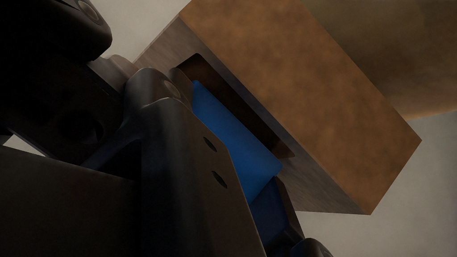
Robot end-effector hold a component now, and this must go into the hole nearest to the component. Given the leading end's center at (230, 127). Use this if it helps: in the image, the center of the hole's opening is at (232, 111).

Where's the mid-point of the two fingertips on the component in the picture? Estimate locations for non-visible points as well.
(204, 150)
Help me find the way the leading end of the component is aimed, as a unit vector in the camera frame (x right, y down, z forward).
[0.61, -0.68, 0.41]
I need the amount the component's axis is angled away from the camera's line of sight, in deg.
66 degrees
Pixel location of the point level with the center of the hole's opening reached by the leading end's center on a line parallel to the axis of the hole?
(235, 121)
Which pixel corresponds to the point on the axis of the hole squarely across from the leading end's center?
(226, 117)
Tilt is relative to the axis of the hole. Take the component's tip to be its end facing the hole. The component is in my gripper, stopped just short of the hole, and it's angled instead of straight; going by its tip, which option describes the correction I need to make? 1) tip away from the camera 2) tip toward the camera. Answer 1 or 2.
2
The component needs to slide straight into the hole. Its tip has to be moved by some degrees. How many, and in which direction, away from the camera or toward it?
3 degrees, toward the camera.
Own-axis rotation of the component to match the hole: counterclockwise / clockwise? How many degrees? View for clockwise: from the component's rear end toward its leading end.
clockwise, 4 degrees
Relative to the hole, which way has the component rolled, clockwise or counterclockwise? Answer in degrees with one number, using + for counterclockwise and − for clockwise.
4
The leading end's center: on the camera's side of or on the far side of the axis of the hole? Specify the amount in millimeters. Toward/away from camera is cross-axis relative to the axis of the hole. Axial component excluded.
far side, 4.1 mm
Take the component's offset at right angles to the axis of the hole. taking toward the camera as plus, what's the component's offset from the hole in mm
-4.1 mm
